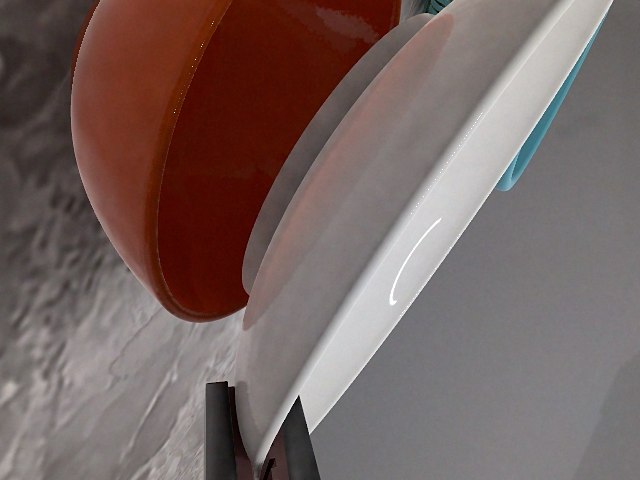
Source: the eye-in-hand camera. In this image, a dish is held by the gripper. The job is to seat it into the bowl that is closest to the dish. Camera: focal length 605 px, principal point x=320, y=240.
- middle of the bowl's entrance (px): x=300, y=131
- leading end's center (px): x=347, y=166
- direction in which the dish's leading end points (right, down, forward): [-0.79, -0.57, 0.23]
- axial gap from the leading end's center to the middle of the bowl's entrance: 13.3 mm
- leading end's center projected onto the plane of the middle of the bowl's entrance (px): x=306, y=146
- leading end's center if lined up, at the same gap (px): x=344, y=151

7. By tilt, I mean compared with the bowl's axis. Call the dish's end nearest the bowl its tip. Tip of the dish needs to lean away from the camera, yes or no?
Yes

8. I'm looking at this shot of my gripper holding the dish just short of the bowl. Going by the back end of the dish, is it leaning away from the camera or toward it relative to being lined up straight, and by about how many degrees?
Away from the camera, 2°

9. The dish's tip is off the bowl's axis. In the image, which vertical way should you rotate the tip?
Down

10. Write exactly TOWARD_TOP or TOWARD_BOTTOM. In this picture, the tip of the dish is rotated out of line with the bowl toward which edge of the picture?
TOWARD_TOP

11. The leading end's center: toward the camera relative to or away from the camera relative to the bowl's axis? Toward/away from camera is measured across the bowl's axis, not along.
away

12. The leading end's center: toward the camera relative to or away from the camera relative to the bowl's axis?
away
